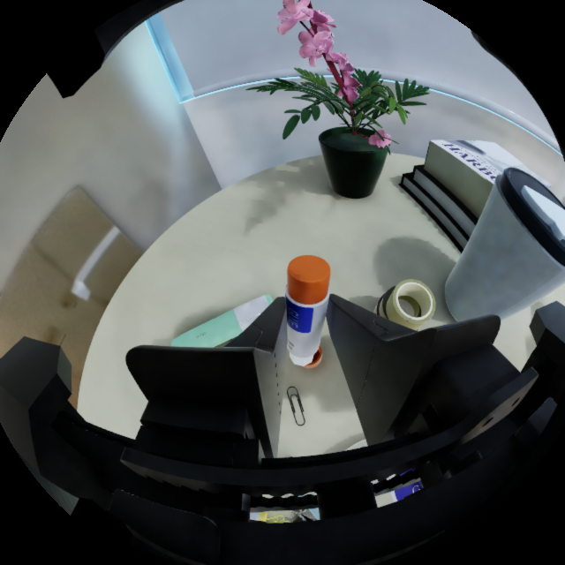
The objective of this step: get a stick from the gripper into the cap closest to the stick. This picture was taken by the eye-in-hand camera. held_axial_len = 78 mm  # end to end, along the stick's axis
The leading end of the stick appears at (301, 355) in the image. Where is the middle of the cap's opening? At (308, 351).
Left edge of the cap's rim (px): (296, 352)
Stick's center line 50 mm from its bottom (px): (306, 310)
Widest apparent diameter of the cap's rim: 24 px
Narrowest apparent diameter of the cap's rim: 23 px
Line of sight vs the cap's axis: 12°
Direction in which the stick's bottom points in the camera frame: [0.03, 0.72, 0.69]
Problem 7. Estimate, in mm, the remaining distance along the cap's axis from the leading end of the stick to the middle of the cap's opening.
Hard to tell when looking along the axis: probably 4 to 22 mm. A side view would help.
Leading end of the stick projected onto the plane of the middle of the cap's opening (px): (303, 360)
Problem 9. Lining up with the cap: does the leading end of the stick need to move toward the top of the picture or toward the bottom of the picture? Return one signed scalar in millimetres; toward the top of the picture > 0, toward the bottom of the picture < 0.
6.4
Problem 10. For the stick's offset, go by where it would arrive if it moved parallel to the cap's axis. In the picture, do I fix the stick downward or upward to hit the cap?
Fix it upward in the picture.
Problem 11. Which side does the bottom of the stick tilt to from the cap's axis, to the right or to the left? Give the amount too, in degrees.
Left, 8°
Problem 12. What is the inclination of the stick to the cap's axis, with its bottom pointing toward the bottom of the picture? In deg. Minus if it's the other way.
15
